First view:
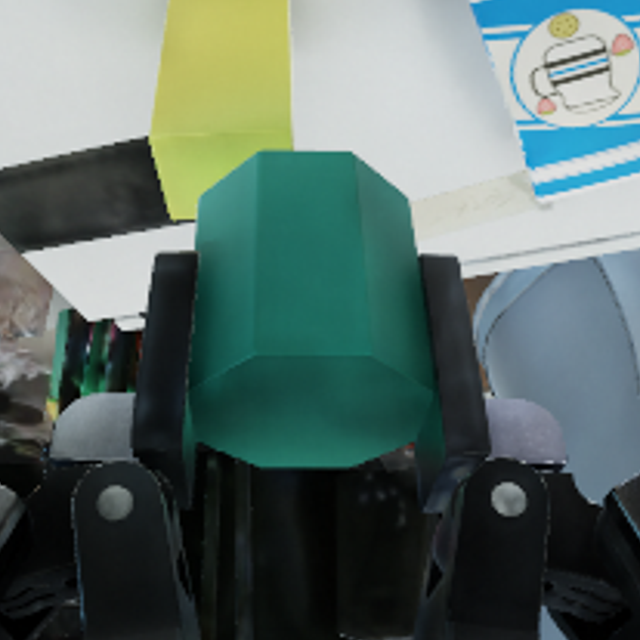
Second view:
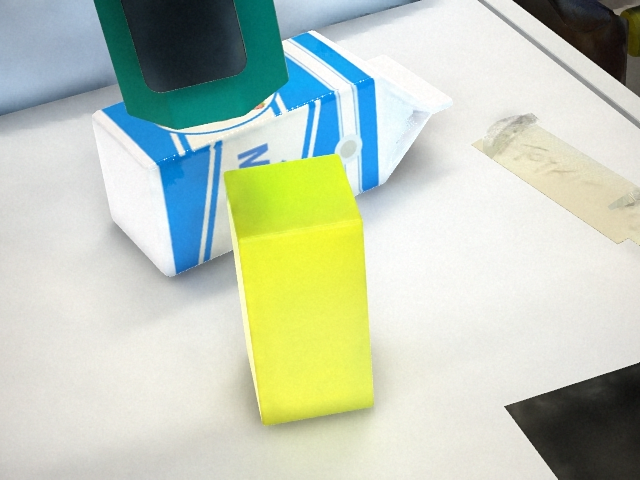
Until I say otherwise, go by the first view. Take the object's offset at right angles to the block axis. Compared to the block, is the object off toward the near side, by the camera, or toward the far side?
Toward the near side, 16.3 mm.
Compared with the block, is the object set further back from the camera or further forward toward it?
Further forward
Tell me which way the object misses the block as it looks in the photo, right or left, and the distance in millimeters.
Right, 15.4 millimeters
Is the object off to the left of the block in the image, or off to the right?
It's off to the right.
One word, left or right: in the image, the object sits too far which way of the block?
right
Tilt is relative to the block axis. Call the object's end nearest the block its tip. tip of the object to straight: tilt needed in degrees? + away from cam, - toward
-5°
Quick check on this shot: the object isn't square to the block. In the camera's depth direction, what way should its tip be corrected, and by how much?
Toward the camera, 5°
